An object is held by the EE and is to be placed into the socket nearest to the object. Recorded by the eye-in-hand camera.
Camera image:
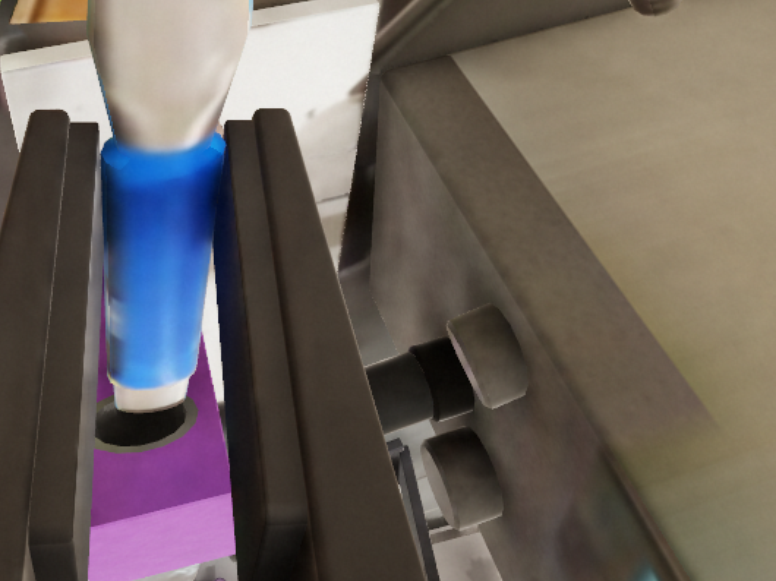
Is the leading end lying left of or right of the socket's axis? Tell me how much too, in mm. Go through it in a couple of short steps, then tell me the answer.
Leading end at [150, 401], socket at [138, 419]
Gap along the axis ≈ 2.3 mm
Pushed straight in, it lands at [151, 406]
Its miss has a component of 16.0 px right
Scale that way ≈ 5.15 px/mm
Offset = 16.0 / 5.15 = 3.1 mm
=> 3.1 mm right

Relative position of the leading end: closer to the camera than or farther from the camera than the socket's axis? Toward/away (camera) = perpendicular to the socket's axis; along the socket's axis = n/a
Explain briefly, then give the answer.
Leading end at [150, 401], socket at [138, 419]
Gap along the axis ≈ 2.3 mm
Pushed straight in, it lands at [151, 406]
Its miss has a component of 8.0 px farther from the camera
Scale that way ≈ 4.81 px/mm
Offset = 8.0 / 4.81 = 1.7 mm
=> farther

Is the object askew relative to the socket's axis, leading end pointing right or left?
left

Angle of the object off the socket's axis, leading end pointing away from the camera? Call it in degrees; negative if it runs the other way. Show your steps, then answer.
If it were straight, the object would be seen about 27° from end-on
It's seen about 14° from end-on
Its rear end leans 27 - 14 = 13° closer to the camera, so its leading end points farther from the camera
=> 13
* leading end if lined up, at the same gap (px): [137, 414]
